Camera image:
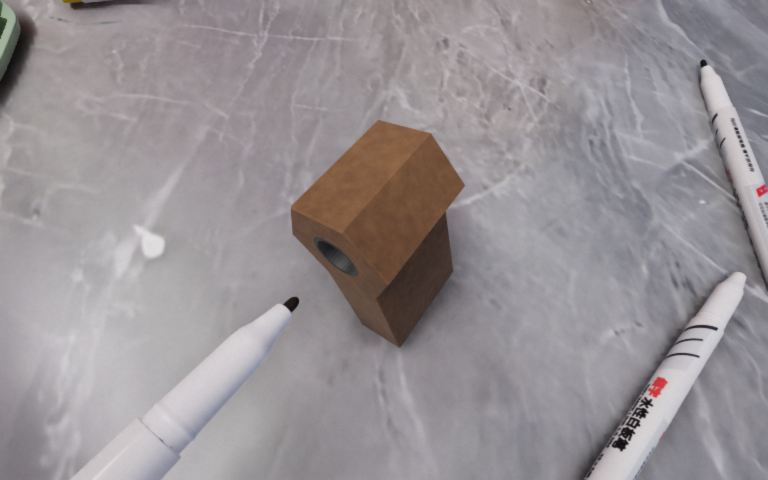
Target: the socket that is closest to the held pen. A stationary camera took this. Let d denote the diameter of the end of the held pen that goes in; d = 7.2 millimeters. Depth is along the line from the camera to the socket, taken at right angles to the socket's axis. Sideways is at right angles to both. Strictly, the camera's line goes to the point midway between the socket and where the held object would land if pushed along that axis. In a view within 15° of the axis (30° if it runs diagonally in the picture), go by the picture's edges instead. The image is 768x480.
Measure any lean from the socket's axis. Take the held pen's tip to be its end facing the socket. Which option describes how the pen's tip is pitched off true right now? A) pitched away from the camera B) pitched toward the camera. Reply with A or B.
A
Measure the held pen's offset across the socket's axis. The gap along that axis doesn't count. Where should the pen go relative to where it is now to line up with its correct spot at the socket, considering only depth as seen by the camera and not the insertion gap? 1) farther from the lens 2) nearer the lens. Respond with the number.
1
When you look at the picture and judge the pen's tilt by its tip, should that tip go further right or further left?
The tip should go further left.
